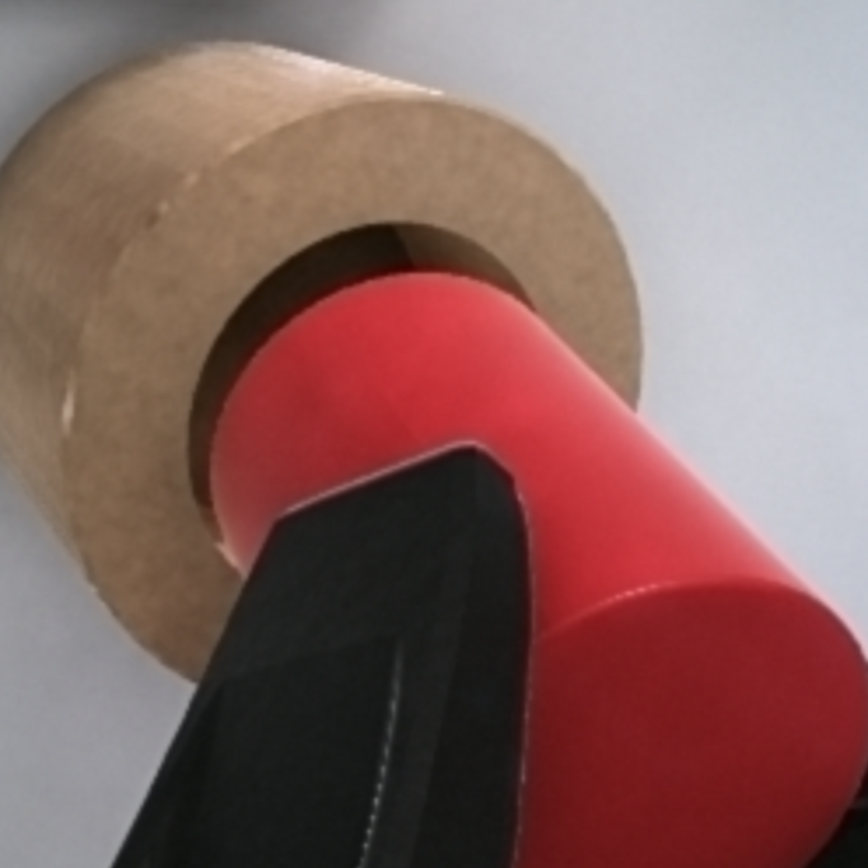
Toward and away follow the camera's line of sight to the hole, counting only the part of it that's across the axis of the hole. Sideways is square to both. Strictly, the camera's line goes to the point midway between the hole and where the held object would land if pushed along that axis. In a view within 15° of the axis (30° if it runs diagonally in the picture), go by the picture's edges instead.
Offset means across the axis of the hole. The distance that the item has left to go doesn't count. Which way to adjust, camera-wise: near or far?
Far.
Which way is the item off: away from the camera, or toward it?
toward
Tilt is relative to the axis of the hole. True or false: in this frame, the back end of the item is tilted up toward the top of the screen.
False
